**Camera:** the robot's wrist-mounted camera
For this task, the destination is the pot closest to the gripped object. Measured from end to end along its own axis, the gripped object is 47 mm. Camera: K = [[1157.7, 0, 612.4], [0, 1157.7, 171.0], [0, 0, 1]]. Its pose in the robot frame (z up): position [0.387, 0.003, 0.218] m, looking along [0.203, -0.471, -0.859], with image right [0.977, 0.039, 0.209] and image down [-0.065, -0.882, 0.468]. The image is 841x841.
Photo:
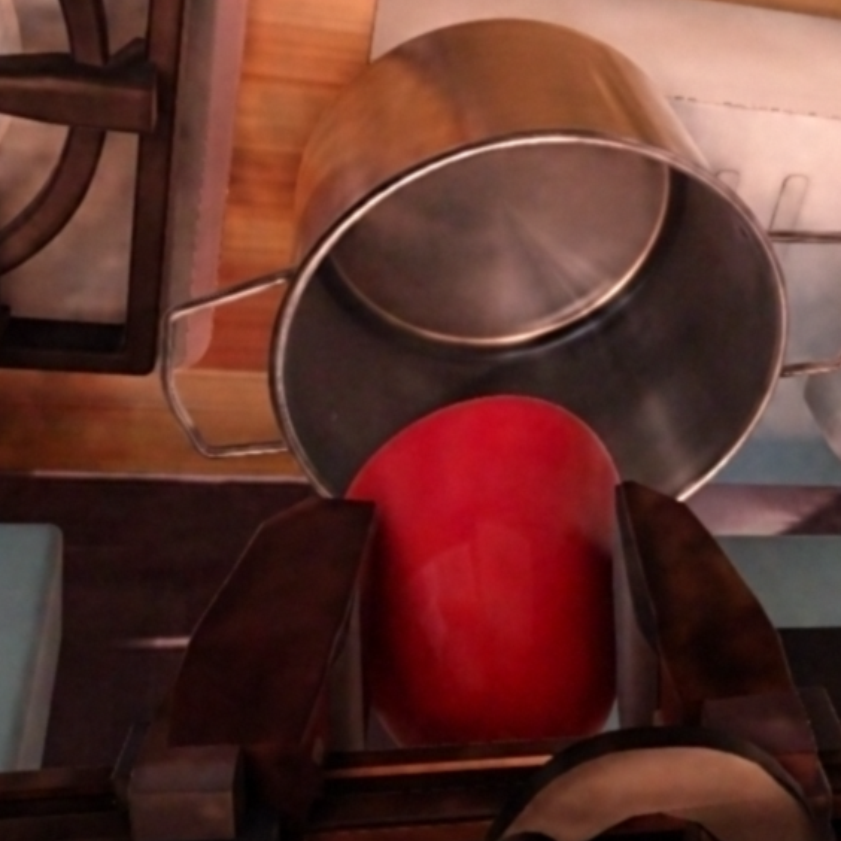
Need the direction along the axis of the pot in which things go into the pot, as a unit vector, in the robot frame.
[0.00, 0.00, -1.00]
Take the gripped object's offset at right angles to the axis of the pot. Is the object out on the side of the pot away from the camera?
No
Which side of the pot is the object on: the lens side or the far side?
the lens side
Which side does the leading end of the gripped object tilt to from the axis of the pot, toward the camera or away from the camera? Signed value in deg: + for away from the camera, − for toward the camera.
-1
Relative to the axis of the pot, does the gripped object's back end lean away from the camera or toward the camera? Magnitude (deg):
away, 1°
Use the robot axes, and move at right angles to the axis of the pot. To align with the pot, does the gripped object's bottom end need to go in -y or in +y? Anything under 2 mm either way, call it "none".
-y
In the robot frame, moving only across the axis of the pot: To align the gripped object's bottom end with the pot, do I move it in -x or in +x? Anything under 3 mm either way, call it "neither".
+x
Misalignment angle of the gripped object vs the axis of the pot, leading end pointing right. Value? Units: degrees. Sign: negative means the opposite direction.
1
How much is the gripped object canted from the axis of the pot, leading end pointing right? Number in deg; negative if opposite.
1
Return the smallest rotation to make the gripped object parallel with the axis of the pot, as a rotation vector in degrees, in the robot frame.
[-1, 1, 0]
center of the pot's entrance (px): x=540, y=368
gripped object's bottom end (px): x=477, y=497
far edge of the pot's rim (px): x=572, y=543
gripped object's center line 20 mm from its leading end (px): x=492, y=604
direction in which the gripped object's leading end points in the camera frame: [-0.20, -0.48, 0.85]
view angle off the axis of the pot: 39°
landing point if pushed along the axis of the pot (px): x=455, y=356
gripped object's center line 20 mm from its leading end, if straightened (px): x=493, y=603
